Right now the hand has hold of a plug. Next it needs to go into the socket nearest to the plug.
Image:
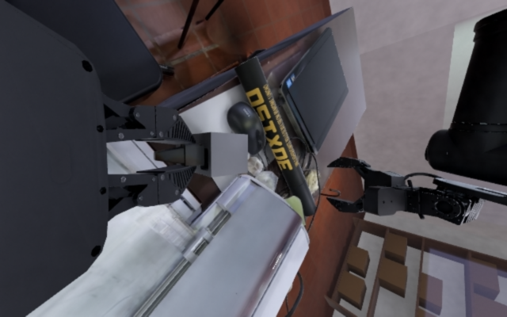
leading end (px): (201, 154)
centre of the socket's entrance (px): (204, 159)
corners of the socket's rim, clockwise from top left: (200, 148), (208, 148), (208, 171), (200, 169)
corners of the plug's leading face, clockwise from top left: (198, 143), (204, 144), (204, 165), (198, 163)
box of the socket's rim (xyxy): [200, 148, 208, 171]
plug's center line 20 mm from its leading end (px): (183, 155)
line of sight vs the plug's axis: 68°
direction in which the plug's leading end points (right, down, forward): [0.78, -0.05, 0.63]
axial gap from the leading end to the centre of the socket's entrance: 2 mm
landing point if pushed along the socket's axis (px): (202, 154)
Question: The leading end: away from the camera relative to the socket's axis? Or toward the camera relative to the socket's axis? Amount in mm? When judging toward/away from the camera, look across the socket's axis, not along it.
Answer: Unclear from this view: somewhere between 4 mm toward and 7 mm away. A closer look or another angle would help.
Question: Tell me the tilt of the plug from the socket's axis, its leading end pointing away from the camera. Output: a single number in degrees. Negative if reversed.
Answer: -4
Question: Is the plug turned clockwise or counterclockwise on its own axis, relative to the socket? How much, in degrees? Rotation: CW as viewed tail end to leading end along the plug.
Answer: 2° clockwise
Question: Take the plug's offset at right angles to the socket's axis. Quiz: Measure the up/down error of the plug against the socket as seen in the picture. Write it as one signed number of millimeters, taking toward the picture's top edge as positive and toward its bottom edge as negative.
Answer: +6 mm
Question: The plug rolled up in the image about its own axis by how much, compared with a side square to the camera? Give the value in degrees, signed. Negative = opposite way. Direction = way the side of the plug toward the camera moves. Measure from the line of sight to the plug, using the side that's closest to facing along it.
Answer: -5
